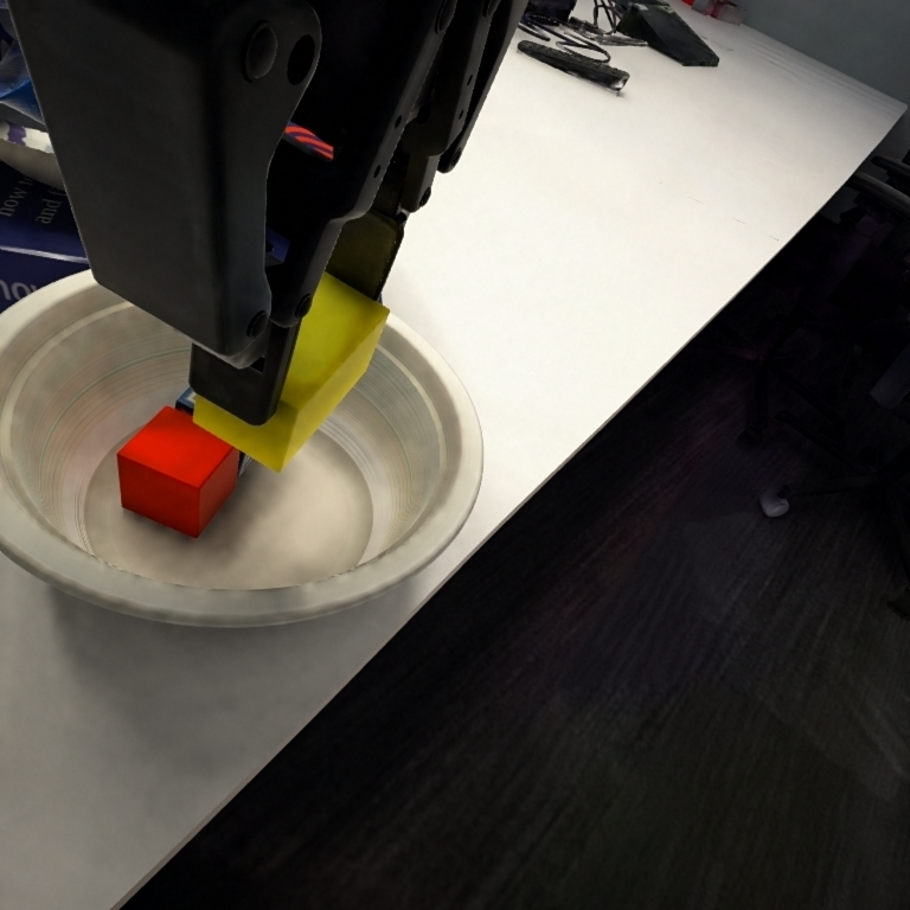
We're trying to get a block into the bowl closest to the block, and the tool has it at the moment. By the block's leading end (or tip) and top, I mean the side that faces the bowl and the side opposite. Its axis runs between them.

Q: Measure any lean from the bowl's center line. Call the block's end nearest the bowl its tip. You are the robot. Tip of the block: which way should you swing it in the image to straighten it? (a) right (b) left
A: a
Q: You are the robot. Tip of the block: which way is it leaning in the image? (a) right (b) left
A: b
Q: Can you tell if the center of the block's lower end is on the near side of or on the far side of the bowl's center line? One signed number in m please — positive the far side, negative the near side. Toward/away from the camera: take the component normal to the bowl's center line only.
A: -0.002
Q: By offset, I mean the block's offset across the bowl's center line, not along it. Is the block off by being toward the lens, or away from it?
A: Toward the lens, 2 mm.
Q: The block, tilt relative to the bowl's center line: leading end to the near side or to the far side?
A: far side
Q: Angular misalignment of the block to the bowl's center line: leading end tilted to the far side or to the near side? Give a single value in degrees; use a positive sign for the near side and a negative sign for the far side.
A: -6
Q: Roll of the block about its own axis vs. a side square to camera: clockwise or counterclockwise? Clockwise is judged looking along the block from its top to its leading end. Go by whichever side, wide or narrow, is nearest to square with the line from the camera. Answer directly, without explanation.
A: clockwise
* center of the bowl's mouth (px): [251, 396]
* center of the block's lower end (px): [287, 394]
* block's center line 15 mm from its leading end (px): [296, 361]
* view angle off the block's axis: 42°
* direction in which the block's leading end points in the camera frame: [-0.38, 0.57, 0.73]
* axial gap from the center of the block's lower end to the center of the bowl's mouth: 0.005 m
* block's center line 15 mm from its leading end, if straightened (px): [293, 357]
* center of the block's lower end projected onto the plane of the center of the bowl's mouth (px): [285, 406]
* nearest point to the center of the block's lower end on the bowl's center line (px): [253, 384]
